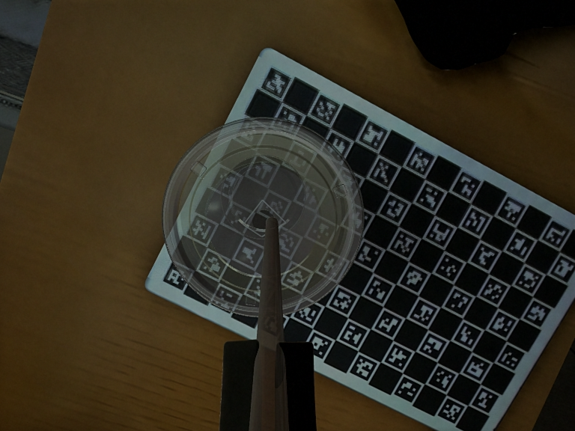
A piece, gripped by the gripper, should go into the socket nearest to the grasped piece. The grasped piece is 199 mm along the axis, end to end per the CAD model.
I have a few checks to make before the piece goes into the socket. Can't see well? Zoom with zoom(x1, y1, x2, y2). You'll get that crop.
zoom(220, 180, 320, 280)
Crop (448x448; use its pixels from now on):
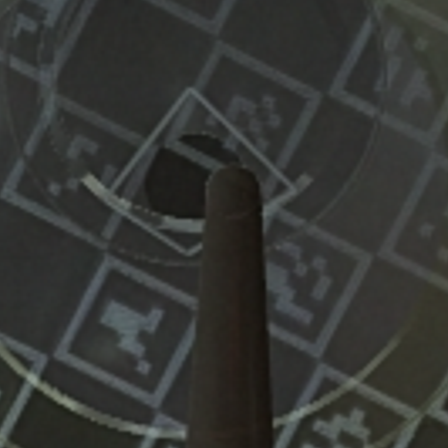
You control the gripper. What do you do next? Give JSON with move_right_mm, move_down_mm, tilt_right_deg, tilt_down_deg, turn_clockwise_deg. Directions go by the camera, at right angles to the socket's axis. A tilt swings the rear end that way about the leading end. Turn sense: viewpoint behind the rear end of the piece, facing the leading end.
{"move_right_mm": -3.4, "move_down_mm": -0.8, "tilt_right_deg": 0, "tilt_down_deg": -1, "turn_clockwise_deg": 0}
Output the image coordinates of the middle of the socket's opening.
[203, 173]
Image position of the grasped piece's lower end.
[233, 191]
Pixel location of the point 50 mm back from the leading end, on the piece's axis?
[232, 298]
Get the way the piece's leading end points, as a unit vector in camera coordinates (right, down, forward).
[-0.03, -0.17, 0.99]
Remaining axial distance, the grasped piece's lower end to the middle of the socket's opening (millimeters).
Hard to tell when looking along the axis: probably 0 to 15 mm. A side view would help.
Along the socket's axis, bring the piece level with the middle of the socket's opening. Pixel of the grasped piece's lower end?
[234, 180]
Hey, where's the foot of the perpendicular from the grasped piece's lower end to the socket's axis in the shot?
[202, 184]
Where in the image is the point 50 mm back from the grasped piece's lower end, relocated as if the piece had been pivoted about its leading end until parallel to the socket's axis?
[228, 286]
